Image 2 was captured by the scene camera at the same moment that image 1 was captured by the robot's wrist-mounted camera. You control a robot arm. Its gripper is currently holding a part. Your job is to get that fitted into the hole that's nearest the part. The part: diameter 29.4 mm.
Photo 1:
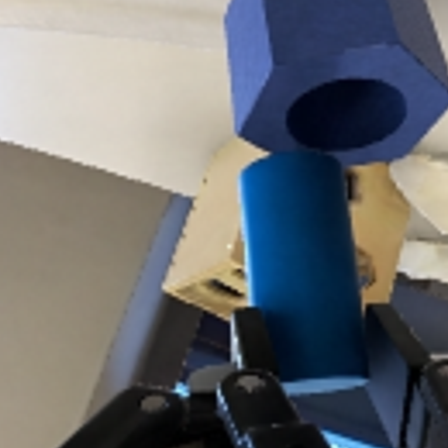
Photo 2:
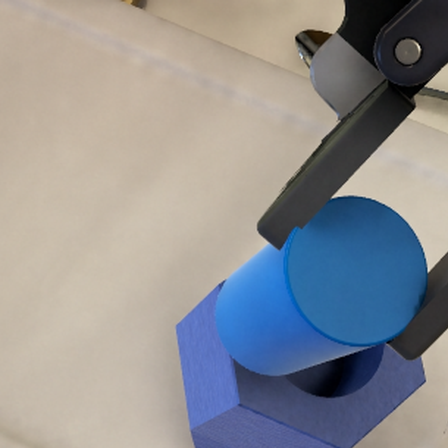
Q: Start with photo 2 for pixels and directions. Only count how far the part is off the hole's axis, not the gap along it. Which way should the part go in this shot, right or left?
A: It should go right.
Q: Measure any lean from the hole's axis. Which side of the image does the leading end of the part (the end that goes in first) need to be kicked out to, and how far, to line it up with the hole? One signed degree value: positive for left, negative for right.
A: 3°
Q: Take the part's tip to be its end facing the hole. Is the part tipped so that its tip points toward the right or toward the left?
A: Its tip points toward the right.
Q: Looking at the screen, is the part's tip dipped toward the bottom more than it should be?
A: No
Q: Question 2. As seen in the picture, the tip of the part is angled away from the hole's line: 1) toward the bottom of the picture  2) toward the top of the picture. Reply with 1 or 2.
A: 2
